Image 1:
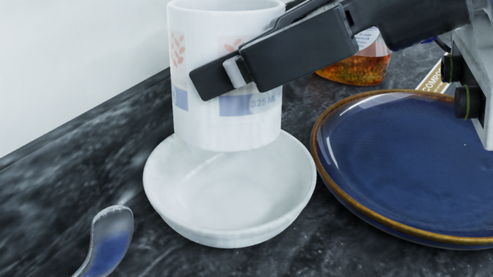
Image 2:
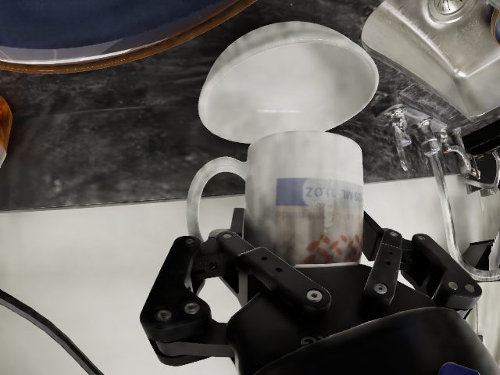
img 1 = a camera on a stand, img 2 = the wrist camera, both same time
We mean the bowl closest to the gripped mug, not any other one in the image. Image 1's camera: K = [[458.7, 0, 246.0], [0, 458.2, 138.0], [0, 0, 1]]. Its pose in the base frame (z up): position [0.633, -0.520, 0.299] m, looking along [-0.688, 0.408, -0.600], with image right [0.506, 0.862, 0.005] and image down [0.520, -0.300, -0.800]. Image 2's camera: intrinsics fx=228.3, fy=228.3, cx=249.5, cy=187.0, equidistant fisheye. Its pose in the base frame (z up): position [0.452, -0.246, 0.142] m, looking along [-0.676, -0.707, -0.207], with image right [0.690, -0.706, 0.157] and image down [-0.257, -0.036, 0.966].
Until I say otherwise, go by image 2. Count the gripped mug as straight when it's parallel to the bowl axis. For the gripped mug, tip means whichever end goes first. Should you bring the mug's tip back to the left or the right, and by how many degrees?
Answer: The left, 12.8°
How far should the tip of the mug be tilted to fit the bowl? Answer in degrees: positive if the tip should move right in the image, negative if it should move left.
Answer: -12.8°
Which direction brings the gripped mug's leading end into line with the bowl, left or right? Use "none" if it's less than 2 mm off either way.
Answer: none
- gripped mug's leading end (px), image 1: (227, 130)
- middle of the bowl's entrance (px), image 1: (229, 167)
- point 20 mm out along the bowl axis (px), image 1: (229, 147)
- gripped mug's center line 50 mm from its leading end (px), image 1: (226, 67)
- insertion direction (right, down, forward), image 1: [-0.01, 0.80, 0.60]
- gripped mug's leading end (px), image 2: (304, 152)
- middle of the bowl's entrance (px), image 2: (292, 107)
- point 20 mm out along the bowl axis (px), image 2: (299, 130)
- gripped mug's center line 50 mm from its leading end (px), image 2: (303, 222)
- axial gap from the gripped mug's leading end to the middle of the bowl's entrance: 37 mm
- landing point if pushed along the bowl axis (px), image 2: (293, 107)
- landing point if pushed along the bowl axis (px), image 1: (228, 167)
